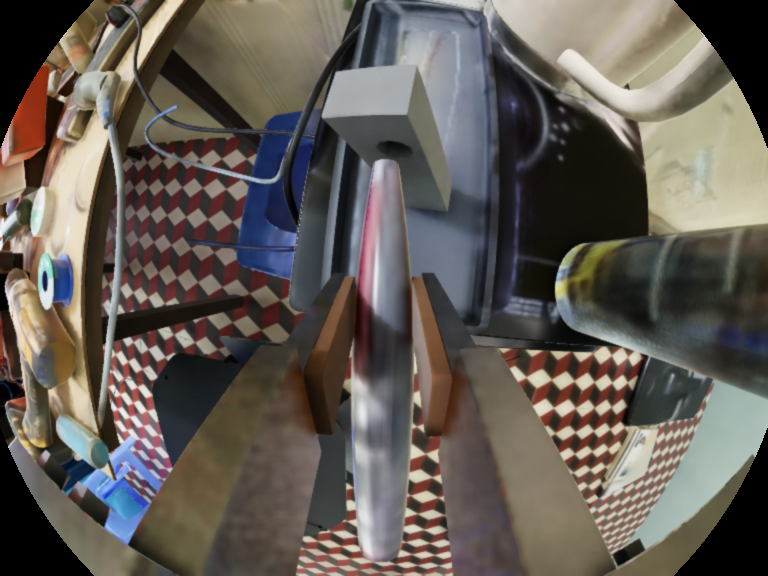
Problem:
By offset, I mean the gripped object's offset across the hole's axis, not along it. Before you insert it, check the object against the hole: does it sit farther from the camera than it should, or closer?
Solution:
Closer
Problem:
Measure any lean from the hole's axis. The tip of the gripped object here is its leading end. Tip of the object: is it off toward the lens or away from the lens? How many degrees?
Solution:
Away from the lens, 3°
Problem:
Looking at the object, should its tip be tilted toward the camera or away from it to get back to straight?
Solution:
toward
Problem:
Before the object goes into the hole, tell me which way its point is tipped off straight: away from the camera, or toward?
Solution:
Away
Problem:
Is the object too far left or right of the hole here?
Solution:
left
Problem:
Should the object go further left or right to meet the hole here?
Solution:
right
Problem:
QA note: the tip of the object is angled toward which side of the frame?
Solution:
Left
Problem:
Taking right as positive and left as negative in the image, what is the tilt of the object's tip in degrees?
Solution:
-9°
